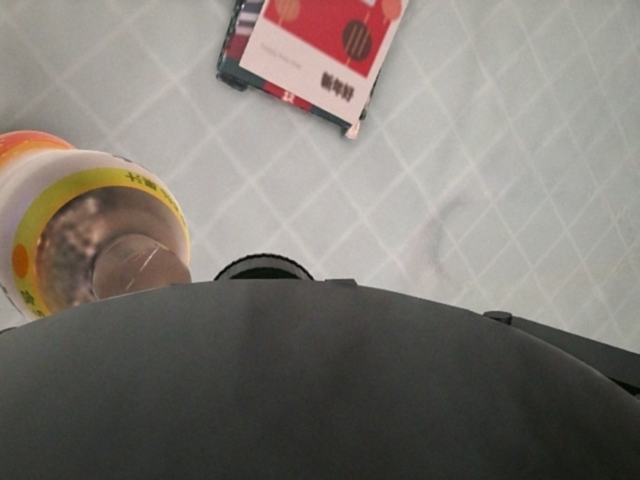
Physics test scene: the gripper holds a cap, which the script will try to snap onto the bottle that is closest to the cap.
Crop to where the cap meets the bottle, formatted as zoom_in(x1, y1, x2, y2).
zoom_in(80, 120, 400, 440)
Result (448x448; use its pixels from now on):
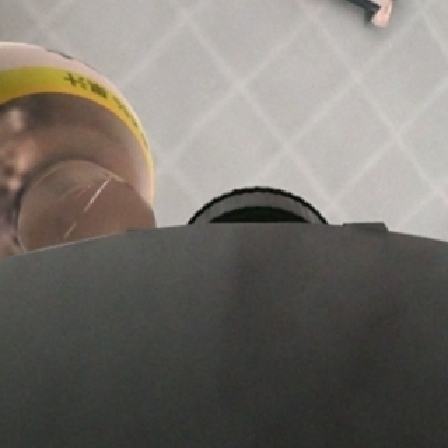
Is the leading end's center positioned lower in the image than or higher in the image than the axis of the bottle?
Higher
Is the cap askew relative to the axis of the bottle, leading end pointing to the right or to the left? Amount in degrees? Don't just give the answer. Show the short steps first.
Leading end at (257, 269)
10 mm back along its center line: (258, 283)
If it were straight, that would be at (284, 286)
The difference has a component of 23.8 px to the left
At about 5.29 px/mm, that's 23.8 / 5.29 = 4.5 mm
Its back end leans asin(4.5 / 10) = 27° that way, so its leading end points to the right
Answer: Right, 27°
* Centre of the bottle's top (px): (99, 237)
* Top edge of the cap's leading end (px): (256, 185)
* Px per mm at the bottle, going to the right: 4.8
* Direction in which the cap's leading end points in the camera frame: [-0.08, -0.14, 0.99]
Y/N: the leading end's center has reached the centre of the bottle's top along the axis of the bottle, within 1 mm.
No
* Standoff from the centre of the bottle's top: 41.4 mm
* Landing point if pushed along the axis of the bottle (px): (169, 213)
